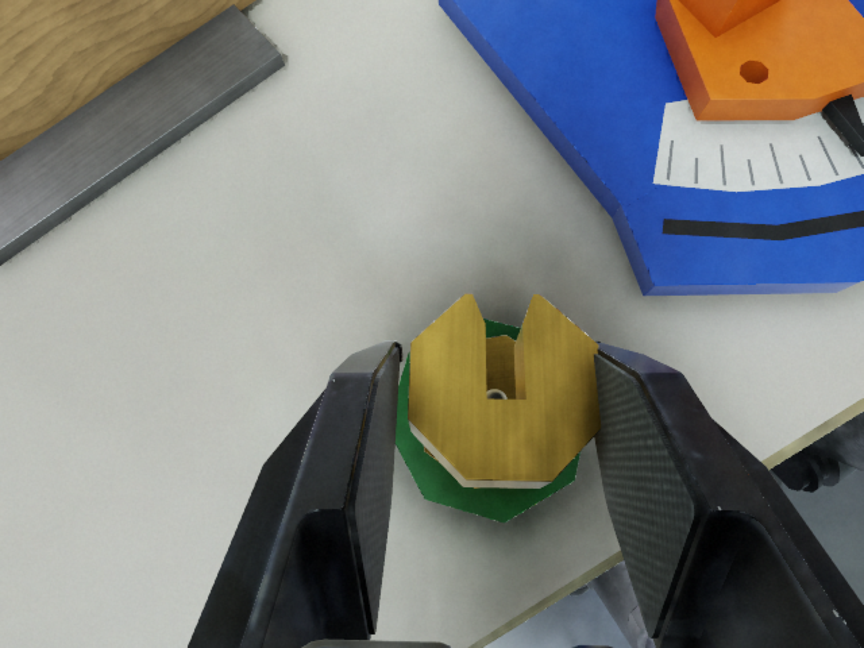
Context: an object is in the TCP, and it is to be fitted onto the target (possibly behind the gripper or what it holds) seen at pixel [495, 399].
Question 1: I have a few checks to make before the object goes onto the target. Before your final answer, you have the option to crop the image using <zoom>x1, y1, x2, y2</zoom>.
<zoom>370, 300, 650, 580</zoom>
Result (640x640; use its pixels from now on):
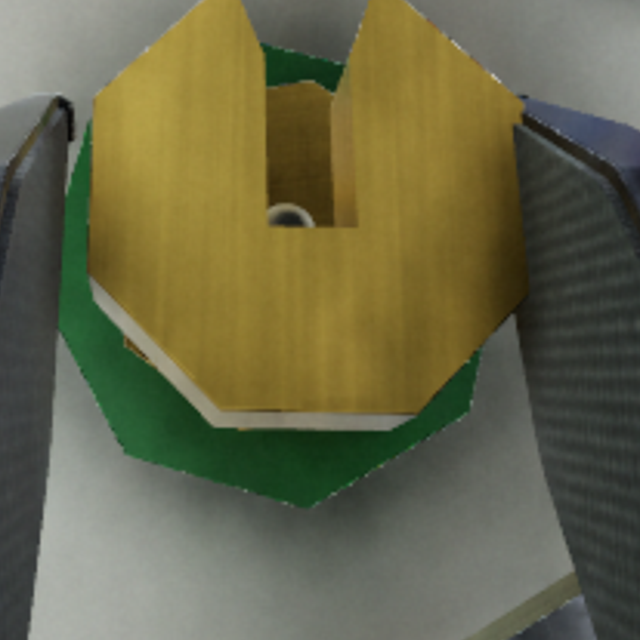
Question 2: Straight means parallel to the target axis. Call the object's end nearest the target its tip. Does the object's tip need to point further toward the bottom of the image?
No
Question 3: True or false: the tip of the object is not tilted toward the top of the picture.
True
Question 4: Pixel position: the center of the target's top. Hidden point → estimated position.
[288, 228]
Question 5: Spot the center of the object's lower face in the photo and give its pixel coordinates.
[295, 224]
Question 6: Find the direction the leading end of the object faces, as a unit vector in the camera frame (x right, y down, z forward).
[0.02, 0.38, 0.92]
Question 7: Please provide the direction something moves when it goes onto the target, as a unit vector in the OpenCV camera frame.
[0.05, 0.27, 0.96]
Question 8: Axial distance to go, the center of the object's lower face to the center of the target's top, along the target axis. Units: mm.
Unclear when looking along the axis: probably 0 to 13 mm. A look from the side would settle it.
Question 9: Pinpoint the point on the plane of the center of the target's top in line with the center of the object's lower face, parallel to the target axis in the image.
[292, 228]
